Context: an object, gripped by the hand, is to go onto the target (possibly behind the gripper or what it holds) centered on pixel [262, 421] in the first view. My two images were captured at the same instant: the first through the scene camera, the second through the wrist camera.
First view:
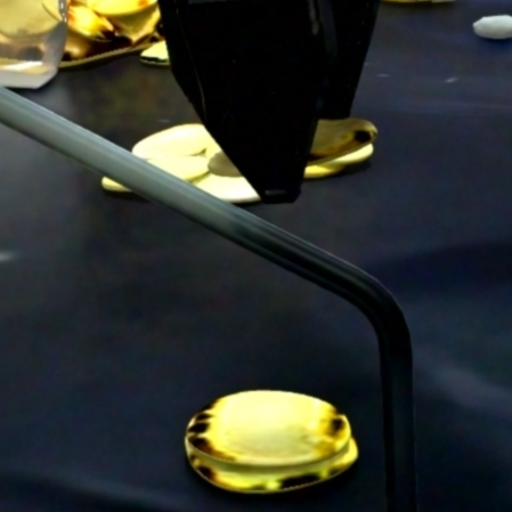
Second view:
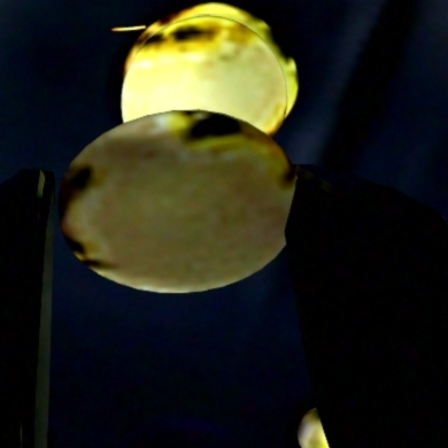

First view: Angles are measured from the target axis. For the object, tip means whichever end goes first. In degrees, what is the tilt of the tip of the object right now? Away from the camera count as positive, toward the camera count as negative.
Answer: -3°

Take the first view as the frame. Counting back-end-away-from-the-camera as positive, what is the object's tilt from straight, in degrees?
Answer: 3 degrees

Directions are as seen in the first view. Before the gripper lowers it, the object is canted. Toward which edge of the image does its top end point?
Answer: Left

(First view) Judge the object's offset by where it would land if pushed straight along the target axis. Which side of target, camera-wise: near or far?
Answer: Far.

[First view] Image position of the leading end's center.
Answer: [293, 156]

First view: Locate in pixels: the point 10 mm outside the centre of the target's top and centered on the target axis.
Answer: [261, 375]

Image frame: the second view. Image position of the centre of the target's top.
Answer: [203, 104]

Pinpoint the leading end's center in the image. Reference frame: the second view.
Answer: [179, 202]

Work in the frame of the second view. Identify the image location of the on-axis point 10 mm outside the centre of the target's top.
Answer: [205, 122]

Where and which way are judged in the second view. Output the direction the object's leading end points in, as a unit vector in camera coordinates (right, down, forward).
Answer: [0.09, -0.65, 0.75]

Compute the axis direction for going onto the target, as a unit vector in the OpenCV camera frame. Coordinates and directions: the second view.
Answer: [0.09, -0.48, 0.87]

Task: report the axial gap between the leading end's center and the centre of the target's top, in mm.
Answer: 53.0 mm

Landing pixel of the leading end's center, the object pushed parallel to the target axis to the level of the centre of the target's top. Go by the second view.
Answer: [175, 80]

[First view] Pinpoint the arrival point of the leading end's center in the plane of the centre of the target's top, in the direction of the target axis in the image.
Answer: [294, 412]
